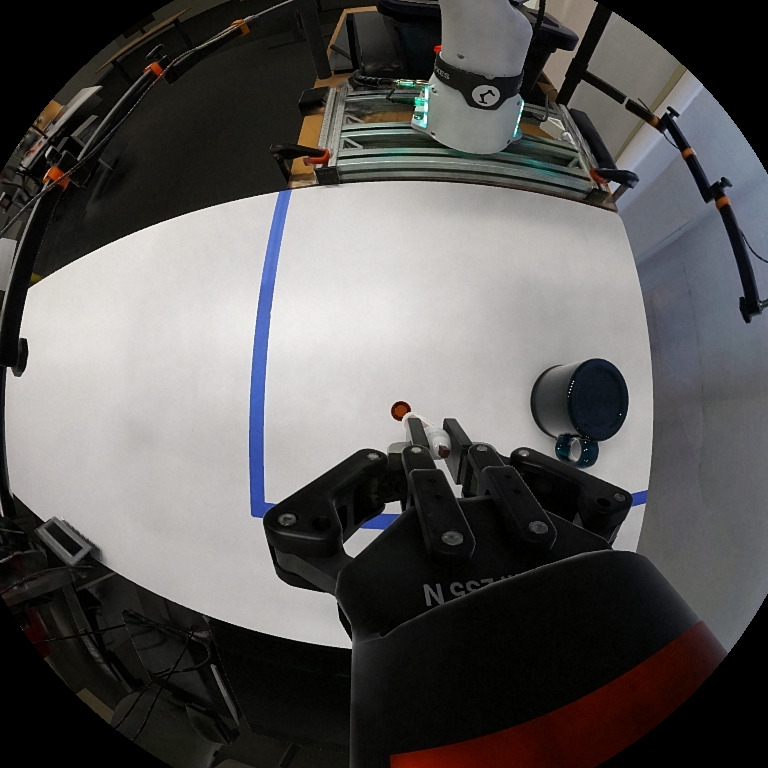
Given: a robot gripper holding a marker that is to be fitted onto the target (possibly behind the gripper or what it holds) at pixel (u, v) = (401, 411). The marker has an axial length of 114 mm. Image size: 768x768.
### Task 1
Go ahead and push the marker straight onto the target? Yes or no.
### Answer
No. Tilt the marker's tail end 6° left and 5° up in the image, pivoting on its leading end. Move the marker 9.2 mm left and 9.1 mm up in the image. Then push it straight on.
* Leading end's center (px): (412, 422)
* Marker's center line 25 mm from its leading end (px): (416, 426)

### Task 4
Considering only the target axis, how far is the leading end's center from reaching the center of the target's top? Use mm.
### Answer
Can't tell exactly from nearly end-on: roughly 0 to 26 mm. A side view would help.
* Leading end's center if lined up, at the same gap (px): (401, 411)
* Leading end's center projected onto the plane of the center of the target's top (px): (411, 421)
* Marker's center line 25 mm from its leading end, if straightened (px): (413, 424)
